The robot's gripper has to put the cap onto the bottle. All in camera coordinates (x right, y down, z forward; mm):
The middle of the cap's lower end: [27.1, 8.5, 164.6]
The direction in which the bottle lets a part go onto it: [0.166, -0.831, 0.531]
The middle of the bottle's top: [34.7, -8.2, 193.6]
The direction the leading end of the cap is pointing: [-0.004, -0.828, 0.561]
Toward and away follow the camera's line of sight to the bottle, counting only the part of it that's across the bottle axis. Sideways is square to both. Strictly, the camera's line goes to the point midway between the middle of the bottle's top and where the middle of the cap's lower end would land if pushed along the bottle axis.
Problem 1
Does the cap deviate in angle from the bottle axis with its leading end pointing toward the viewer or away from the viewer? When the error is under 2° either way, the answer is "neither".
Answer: neither
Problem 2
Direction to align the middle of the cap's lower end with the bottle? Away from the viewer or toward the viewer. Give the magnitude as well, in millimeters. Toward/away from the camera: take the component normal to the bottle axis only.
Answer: 15.6 mm away
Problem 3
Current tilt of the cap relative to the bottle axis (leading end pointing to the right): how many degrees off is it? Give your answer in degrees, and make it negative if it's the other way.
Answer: -9.9
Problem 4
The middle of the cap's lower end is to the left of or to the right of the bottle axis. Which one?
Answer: left
